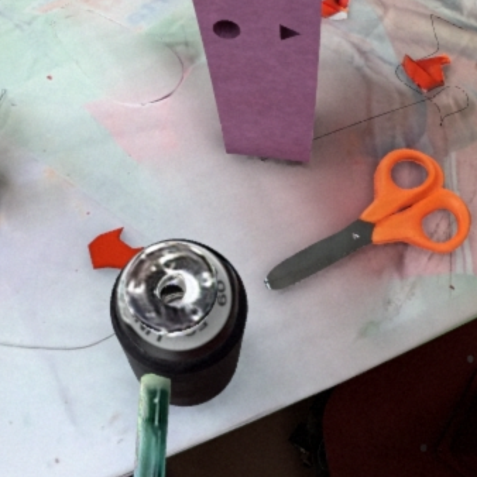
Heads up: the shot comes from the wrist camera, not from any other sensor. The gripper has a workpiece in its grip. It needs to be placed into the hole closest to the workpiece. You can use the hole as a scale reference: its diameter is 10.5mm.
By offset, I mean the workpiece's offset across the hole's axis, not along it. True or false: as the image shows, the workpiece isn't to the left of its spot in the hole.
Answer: False
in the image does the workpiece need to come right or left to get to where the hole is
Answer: right
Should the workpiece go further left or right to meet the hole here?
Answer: right
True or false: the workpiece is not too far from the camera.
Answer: False
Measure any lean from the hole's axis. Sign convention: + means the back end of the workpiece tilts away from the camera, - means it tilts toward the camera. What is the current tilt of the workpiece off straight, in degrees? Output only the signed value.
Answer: -4
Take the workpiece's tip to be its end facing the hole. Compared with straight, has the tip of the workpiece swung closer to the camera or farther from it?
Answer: farther
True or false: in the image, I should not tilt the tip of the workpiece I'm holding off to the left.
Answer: True
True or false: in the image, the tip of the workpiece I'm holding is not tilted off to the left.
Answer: False
